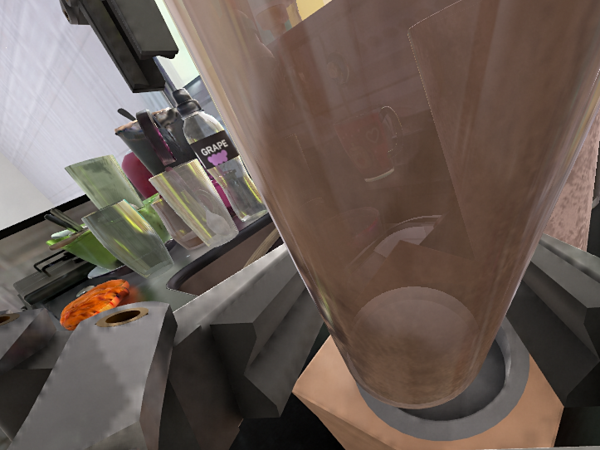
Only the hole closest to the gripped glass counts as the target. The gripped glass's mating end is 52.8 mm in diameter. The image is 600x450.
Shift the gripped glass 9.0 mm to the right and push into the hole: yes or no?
No. Swing the gripped glass's rear end 3.7 deg to the left and 3.6 deg nearer to the camera, pivoting on its leading end. Then make that move, and push it straight in.
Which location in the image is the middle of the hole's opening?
(437, 349)
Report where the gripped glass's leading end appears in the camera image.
(413, 345)
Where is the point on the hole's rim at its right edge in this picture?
(509, 343)
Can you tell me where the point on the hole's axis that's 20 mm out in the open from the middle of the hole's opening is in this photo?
(437, 321)
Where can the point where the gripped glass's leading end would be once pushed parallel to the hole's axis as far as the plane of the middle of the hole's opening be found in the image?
(414, 351)
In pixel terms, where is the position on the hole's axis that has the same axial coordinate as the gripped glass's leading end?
(437, 343)
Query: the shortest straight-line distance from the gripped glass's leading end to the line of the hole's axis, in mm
9.0 mm
